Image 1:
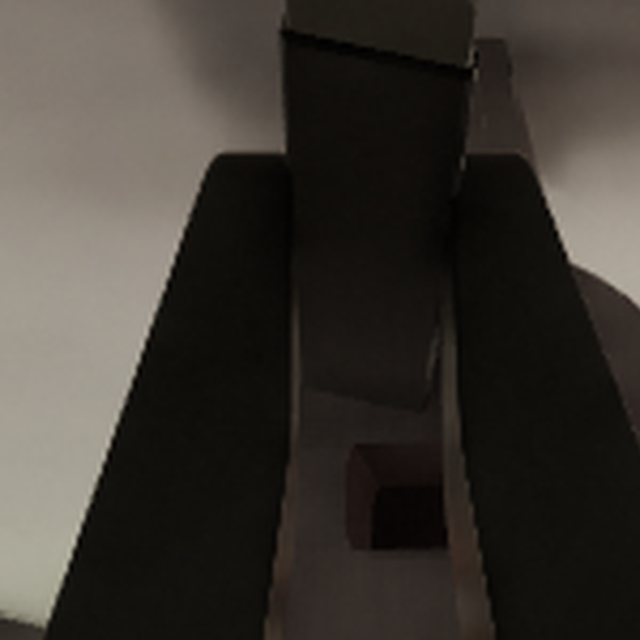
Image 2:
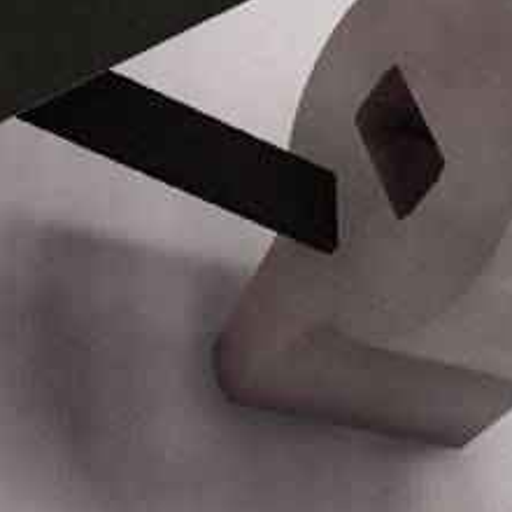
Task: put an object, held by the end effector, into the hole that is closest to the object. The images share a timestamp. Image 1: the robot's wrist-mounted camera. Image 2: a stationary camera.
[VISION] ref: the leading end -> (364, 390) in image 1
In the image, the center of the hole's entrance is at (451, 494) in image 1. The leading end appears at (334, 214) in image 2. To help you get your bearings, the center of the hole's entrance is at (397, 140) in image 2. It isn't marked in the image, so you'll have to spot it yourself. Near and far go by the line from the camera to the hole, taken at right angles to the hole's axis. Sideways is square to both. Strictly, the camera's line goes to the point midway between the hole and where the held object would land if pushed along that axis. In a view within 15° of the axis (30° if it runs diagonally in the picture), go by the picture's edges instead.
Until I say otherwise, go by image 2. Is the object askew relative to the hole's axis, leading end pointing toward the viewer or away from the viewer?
Toward
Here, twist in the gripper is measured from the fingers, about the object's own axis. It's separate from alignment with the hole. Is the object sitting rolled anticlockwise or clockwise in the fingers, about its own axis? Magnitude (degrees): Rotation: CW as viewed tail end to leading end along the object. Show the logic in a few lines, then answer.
Across its leading end, its midline runs from (328, 219) to (339, 209)
Square in the fingers, that would run from (328, 220) to (339, 207)
So it's rolled about 13° clockwise
=> 13° clockwise
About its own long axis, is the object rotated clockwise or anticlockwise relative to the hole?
Clockwise
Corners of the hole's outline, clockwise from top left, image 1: (346, 444), (558, 437), (559, 545), (344, 551)
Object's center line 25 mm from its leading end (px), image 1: (369, 279)
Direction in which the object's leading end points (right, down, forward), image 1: [-0.07, 0.30, 0.95]
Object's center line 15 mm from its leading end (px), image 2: (185, 147)
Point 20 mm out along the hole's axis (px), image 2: (205, 82)
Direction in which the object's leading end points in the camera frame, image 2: [0.86, 0.41, 0.30]
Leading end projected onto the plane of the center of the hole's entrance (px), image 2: (379, 226)
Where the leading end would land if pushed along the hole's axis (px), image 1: (376, 411)
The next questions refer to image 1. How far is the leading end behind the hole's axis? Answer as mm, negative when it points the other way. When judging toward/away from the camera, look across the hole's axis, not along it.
+7.5
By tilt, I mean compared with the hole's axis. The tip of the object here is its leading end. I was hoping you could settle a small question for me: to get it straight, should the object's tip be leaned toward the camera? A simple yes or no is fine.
Yes
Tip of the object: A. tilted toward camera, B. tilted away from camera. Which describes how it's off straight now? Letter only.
B
